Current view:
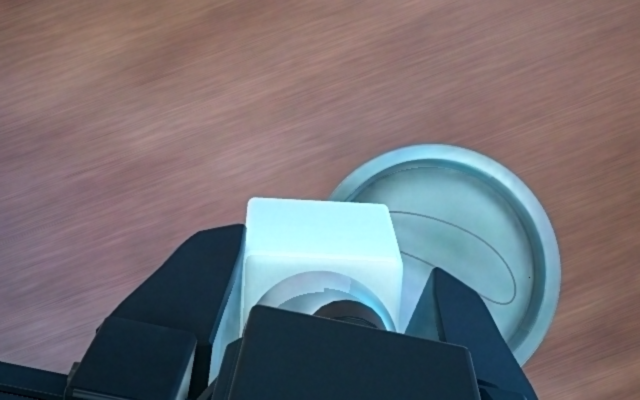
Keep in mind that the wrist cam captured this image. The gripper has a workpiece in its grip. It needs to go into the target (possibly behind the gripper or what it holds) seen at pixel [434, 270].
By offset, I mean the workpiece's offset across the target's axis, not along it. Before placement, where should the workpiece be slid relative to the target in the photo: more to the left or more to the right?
It should be slid more to the right.
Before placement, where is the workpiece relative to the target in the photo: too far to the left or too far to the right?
It's too far to the left.
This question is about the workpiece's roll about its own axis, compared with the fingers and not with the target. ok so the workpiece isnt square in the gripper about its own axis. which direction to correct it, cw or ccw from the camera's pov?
cw
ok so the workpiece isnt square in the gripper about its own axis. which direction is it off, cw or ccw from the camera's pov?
ccw
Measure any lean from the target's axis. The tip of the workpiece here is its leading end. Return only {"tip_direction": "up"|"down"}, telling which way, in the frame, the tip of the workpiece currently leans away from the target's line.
{"tip_direction": "up"}
